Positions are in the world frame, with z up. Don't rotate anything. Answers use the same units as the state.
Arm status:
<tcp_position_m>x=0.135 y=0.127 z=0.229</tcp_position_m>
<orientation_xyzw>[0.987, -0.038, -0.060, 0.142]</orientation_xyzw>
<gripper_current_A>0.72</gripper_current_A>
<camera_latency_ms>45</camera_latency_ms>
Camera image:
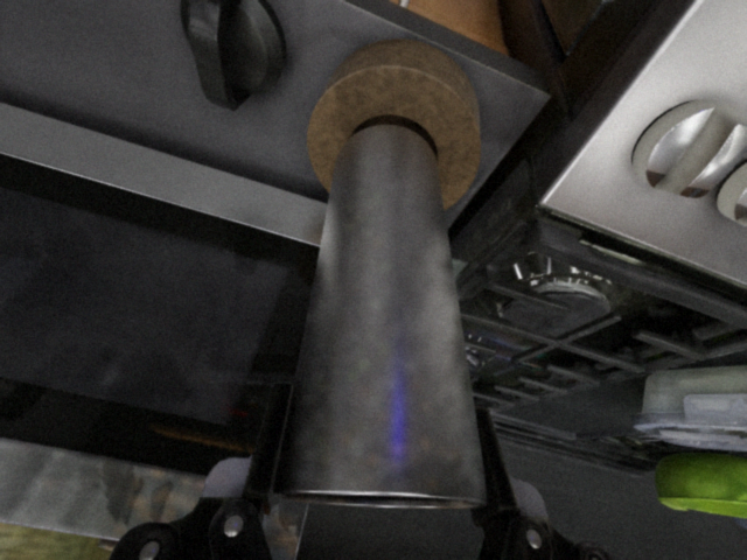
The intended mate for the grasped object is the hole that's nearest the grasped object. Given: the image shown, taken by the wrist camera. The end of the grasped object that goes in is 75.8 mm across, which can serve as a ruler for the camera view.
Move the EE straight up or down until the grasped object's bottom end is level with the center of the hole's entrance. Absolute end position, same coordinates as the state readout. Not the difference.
x=0.135 y=0.127 z=0.199
